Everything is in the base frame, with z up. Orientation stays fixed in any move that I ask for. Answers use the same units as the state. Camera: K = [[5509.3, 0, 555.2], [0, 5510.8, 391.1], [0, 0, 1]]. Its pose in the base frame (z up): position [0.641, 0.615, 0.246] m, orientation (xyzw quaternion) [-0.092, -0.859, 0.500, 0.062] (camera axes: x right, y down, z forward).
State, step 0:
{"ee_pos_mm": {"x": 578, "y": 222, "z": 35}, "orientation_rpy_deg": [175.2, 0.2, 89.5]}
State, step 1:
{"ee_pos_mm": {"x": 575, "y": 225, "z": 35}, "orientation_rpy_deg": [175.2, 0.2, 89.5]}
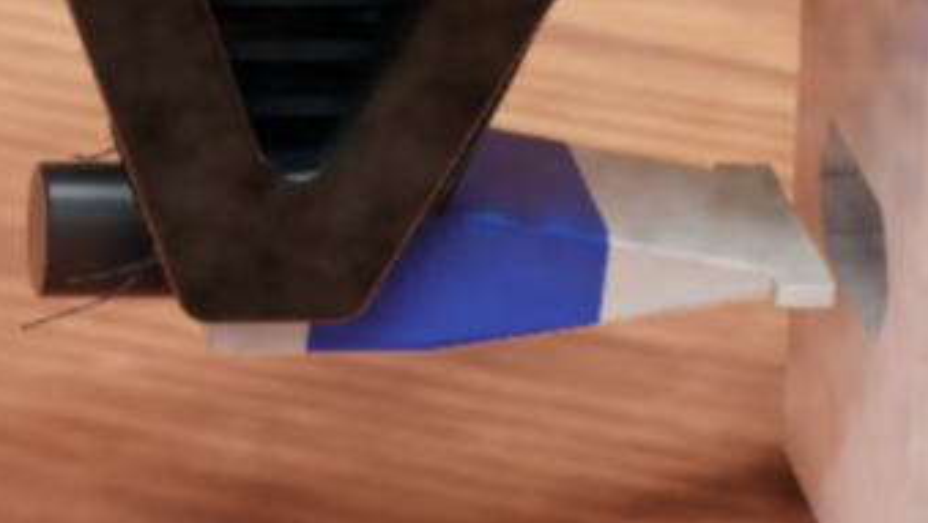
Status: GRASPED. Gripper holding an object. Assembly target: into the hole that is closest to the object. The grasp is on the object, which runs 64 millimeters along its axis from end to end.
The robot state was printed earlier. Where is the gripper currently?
{"x": 575, "y": 225, "z": 35}

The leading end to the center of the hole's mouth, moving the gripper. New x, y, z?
{"x": 571, "y": 225, "z": 35}
